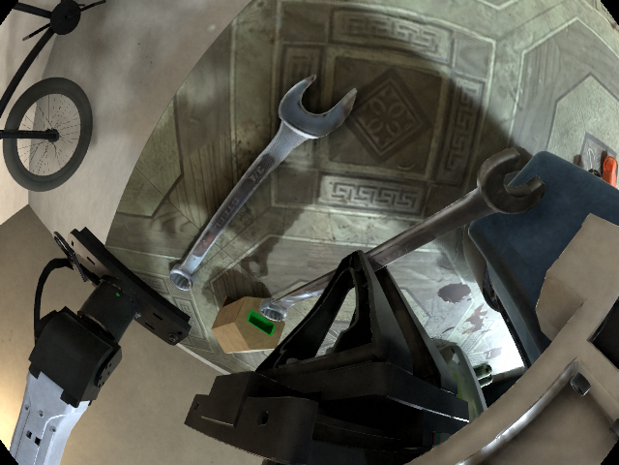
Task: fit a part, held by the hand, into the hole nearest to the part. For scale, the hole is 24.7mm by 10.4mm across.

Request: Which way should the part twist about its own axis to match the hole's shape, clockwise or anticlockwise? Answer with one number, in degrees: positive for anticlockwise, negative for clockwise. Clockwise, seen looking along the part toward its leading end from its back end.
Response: -4
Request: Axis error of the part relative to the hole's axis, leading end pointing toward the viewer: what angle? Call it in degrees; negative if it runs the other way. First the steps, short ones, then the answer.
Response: If it were straight, the part would be seen about 36° from end-on
It's seen about 33° from end-on
Its back end leans 36 - 33 = 3° toward the viewer, so its leading end points away from the viewer
Answer: -3
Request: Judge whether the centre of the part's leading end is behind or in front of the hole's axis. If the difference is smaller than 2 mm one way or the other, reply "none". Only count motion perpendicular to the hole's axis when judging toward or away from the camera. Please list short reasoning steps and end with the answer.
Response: Leading end at (266, 312), hole at (261, 323)
Gap along the axis ≈ 11.0 mm
Pushed straight in, it lands at (259, 315)
Its miss has a component of 0.7 px away from the viewer
Scale that way ≈ 0.93 px/mm
Offset = 0.7 / 0.93 = 0.8 mm
Answer: none
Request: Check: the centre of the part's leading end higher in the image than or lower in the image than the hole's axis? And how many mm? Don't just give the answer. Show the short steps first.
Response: Leading end at (266, 312), hole at (261, 323)
Gap along the axis ≈ 11.0 mm
Pushed straight in, it lands at (259, 315)
Its miss has a component of 8.4 px toward the top of the picture
Scale that way ≈ 1.13 px/mm
Offset = 8.4 / 1.13 = 7.4 mm
Answer: 7.4 mm higher
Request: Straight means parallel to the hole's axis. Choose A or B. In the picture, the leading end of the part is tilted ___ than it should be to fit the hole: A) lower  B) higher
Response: A
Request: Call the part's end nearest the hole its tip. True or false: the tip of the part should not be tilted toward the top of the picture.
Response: False
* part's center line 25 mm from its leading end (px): (282, 306)
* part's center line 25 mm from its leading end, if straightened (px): (284, 306)
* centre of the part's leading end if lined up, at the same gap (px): (268, 321)
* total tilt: 4°
